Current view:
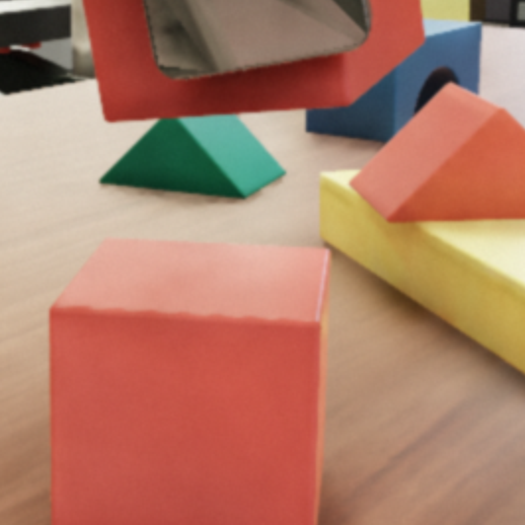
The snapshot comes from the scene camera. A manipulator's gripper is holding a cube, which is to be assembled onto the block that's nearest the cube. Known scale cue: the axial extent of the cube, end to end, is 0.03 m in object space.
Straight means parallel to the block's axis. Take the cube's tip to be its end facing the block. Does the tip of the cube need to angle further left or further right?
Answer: Further left
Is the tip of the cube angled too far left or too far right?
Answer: Too far right
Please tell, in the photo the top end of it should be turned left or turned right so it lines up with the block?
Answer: right
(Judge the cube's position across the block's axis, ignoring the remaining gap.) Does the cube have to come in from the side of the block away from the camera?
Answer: Yes
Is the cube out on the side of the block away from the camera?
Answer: Yes
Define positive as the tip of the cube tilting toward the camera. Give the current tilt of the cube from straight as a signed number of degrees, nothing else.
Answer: -2
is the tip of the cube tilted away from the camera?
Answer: yes
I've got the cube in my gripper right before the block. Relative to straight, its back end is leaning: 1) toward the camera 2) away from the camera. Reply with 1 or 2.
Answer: 1
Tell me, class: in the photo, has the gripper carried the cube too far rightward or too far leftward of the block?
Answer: It has carried it too far rightward.
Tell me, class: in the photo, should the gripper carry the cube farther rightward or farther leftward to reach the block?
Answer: It should carry it farther leftward.
